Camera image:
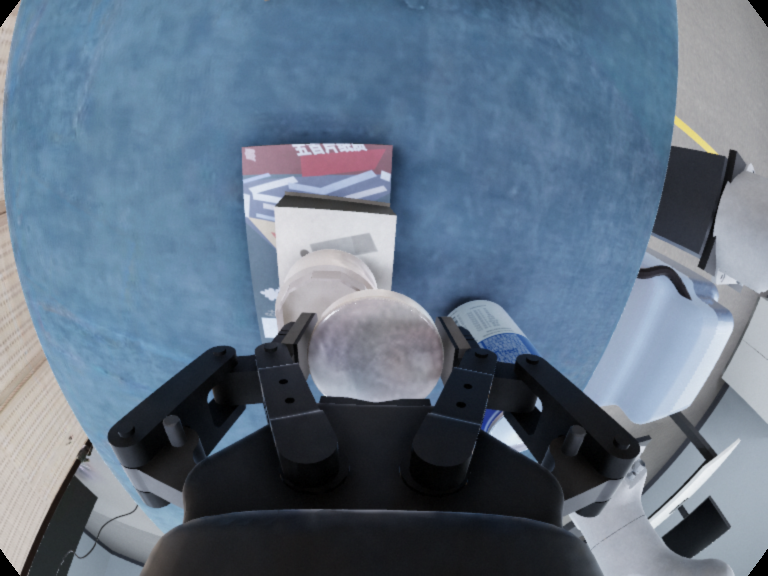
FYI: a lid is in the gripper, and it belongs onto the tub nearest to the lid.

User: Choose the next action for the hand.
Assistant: Swing the lid's tail end 5° to the right and 9° away from the viewer, pivoting on its leading end. Shift the lid 23 mm to the left and 2 mm toward the viewer. Then slide it straight on.
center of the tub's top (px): (326, 325)
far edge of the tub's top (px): (328, 366)
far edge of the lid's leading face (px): (373, 401)
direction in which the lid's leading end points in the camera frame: [-0.01, -0.28, 0.96]
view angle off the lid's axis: 27°
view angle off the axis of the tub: 32°
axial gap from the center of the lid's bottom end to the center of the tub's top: 19 mm
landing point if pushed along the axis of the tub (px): (372, 328)
